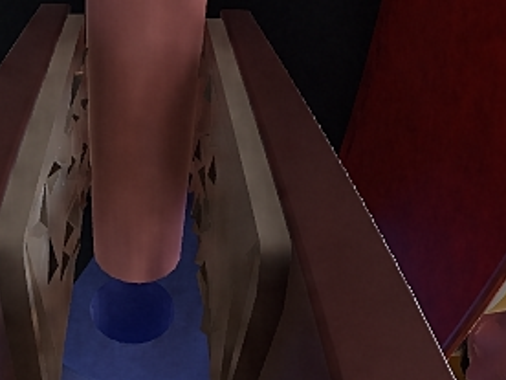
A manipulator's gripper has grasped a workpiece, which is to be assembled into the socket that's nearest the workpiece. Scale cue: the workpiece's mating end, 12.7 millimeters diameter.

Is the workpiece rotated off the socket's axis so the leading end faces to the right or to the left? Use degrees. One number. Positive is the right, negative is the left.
0

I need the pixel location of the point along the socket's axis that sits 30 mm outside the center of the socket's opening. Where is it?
(138, 173)

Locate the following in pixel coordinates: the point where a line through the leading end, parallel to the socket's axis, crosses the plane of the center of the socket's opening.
(134, 311)

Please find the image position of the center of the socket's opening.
(132, 308)

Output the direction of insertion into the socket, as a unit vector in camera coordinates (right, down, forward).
[-0.05, 0.84, 0.54]

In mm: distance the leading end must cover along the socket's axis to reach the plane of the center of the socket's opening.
14.0 mm

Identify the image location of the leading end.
(137, 257)

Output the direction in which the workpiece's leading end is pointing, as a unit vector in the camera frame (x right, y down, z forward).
[-0.04, 0.86, 0.50]

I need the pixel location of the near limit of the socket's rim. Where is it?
(130, 344)

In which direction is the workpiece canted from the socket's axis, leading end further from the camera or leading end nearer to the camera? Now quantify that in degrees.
3° nearer

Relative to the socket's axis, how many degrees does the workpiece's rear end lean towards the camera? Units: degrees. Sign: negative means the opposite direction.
-3

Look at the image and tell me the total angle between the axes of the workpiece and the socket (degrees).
3
